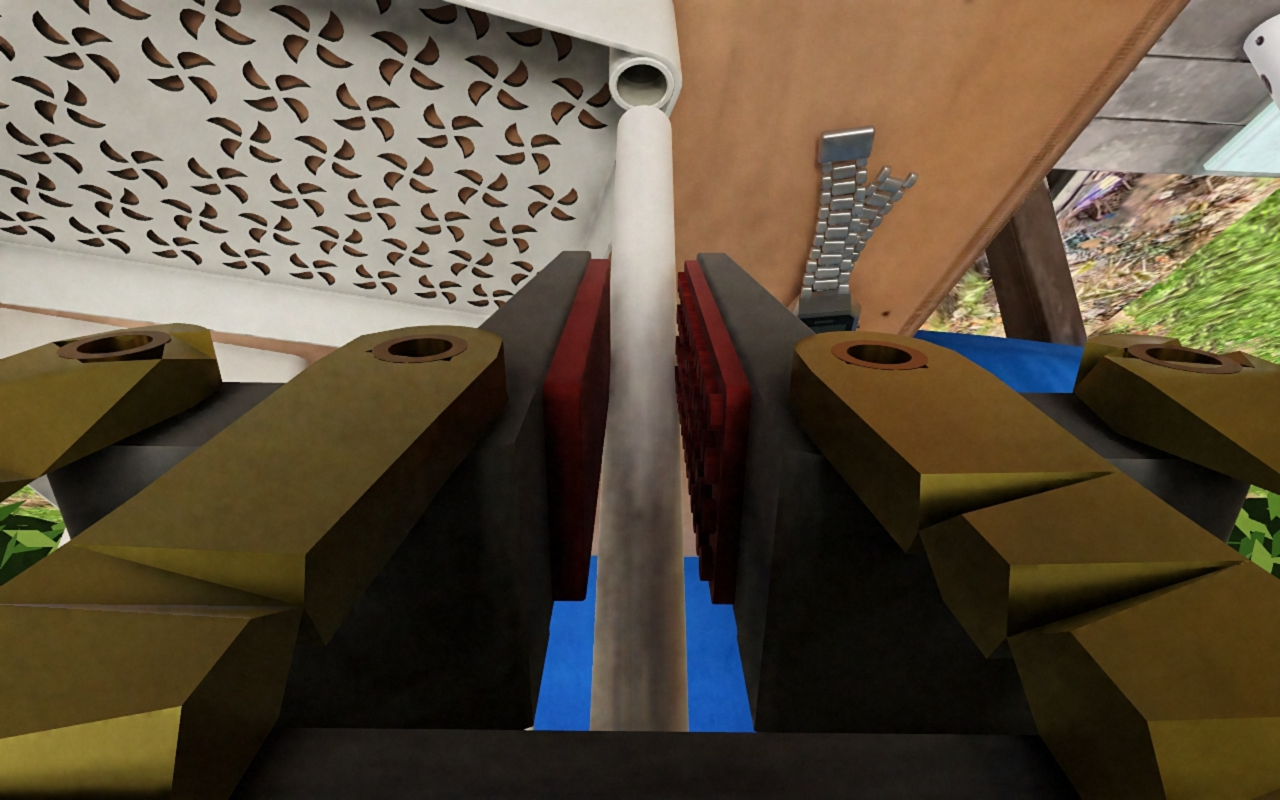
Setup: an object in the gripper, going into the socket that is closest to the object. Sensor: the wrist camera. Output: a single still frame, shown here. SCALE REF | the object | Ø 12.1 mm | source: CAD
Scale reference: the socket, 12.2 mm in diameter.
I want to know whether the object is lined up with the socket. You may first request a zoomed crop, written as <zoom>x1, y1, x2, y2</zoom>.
<zoom>500, 0, 890, 390</zoom>
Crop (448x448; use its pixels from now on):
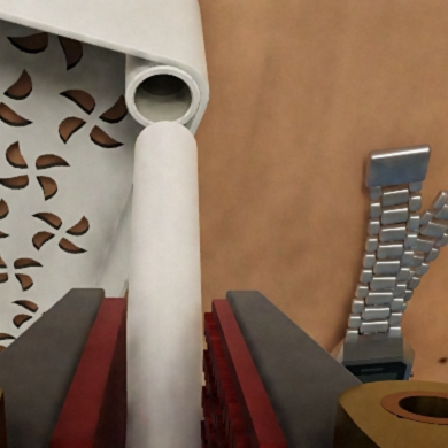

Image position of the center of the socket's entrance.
(162, 100)

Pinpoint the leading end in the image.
(165, 148)

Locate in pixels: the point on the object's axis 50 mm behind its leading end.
(164, 337)

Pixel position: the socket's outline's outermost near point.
(162, 75)

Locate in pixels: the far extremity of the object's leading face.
(166, 175)

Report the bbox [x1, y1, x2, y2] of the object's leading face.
[134, 119, 197, 175]

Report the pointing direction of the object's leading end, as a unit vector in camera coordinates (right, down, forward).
[0.01, -0.83, 0.56]

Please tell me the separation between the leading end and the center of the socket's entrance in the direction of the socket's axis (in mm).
20.4 mm

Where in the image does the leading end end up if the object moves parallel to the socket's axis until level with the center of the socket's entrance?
(164, 77)

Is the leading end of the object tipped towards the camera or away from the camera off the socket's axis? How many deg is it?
away, 8.7 deg

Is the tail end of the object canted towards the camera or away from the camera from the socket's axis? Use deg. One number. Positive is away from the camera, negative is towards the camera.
-8.7

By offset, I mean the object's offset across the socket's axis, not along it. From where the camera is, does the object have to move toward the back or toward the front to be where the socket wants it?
back

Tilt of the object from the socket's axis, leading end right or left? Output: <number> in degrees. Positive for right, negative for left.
1.0
